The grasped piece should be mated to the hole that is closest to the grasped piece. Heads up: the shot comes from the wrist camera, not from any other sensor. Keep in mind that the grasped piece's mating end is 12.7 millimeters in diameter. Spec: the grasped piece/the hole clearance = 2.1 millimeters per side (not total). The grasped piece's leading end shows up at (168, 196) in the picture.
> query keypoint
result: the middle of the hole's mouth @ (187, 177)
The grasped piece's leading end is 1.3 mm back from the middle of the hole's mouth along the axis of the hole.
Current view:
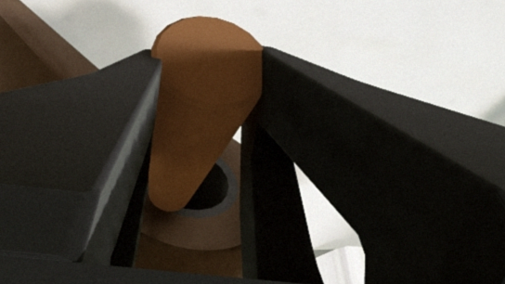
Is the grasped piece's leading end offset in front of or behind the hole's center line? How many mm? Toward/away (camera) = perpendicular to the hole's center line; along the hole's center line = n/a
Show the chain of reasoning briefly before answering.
Leading end at (168, 196), hole at (187, 177)
Gap along the axis ≈ 1.3 mm
Pushed straight in, it lands at (166, 200)
Its miss has a component of 28.7 px toward the viewer
Scale that way ≈ 3.57 px/mm
Offset = 28.7 / 3.57 = 8.0 mm
=> 8.0 mm in front
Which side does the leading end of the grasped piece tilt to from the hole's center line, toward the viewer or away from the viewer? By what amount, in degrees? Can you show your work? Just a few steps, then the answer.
Leading end at (168, 196)
30 mm back along its center line: (199, 100)
If it were straight, that would be at (212, 67)
The difference has a component of 29.5 px toward the viewer
At about 3.58 px/mm, that's 29.5 / 3.58 = 8.2 mm
Its rear end leans asin(8.2 / 30) = 16° that way, so its leading end points away from the viewer
=> 16° away
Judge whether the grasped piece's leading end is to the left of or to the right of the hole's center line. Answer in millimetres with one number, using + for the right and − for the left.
-2.3
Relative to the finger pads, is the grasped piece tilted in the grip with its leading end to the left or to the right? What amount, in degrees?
4° left
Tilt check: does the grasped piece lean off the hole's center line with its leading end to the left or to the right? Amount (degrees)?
0°
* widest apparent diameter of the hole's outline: 86 px
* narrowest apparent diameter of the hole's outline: 57 px
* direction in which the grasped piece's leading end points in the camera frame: [-0.21, 0.57, 0.80]
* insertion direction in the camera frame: [-0.27, 0.75, 0.60]
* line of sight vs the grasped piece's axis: 30°
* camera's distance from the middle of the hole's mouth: 13.9 cm
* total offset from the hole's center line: 8.4 mm
